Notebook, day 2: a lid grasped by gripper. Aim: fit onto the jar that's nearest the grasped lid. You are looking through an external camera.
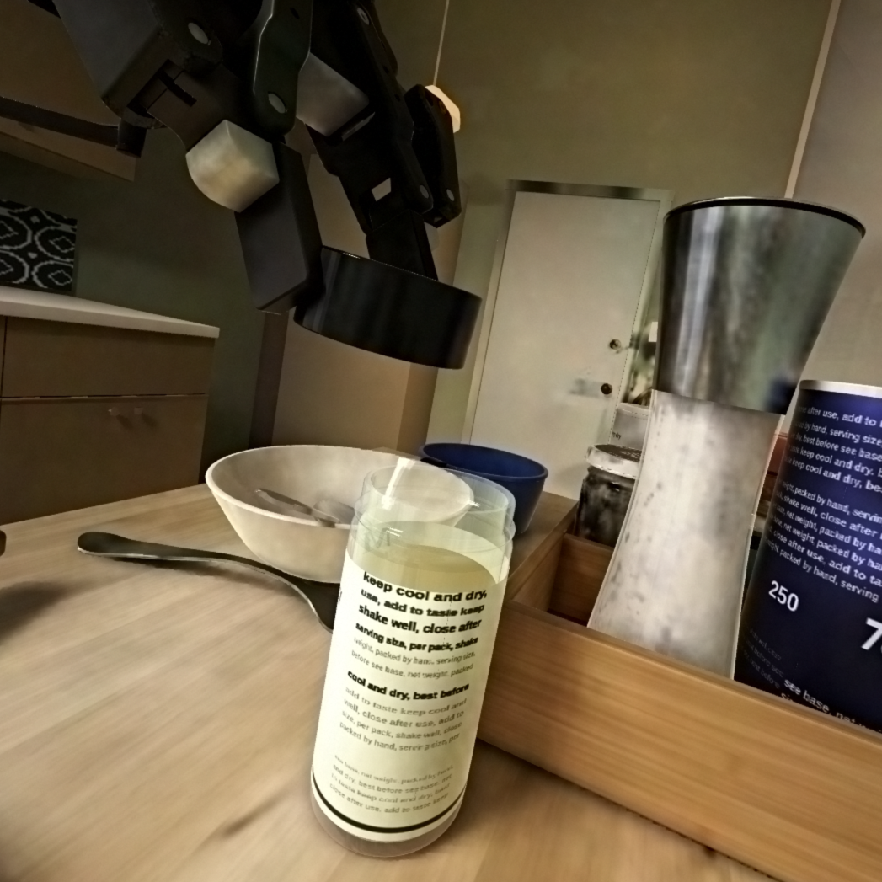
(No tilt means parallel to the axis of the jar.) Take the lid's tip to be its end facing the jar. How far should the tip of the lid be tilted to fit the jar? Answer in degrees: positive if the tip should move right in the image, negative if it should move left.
+6°

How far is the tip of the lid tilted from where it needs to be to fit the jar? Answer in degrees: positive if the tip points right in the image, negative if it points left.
-6°

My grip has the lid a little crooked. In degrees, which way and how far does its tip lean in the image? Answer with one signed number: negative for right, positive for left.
6°

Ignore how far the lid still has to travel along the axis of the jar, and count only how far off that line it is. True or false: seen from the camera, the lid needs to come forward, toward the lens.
True

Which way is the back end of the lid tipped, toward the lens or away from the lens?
Toward the lens

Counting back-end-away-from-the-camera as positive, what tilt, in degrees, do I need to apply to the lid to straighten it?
5 degrees

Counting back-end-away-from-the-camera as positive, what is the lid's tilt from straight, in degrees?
-5 degrees

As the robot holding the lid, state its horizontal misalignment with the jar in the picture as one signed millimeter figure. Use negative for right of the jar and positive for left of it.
+23 mm

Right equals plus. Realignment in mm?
23 mm
